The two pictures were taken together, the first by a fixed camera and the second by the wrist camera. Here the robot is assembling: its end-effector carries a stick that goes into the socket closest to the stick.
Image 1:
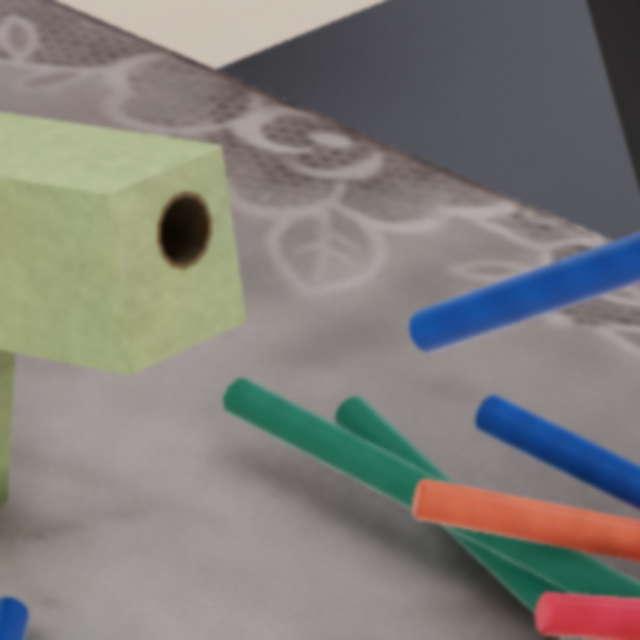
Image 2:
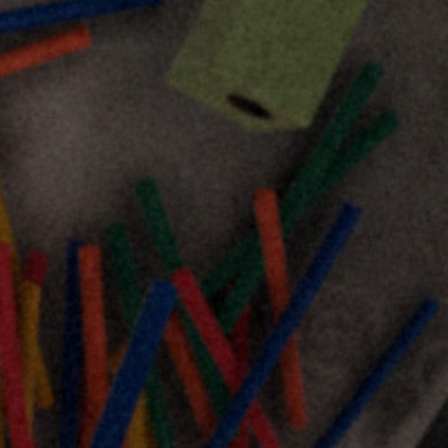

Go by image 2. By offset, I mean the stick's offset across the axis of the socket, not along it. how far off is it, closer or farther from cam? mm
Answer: farther, 9.5 mm

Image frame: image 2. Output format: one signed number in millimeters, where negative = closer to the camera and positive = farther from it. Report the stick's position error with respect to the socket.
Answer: 9.5

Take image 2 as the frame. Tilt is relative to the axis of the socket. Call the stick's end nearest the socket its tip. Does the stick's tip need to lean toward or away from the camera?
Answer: It needs to lean toward the camera.

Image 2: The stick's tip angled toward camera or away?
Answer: away

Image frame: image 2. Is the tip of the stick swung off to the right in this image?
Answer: No.
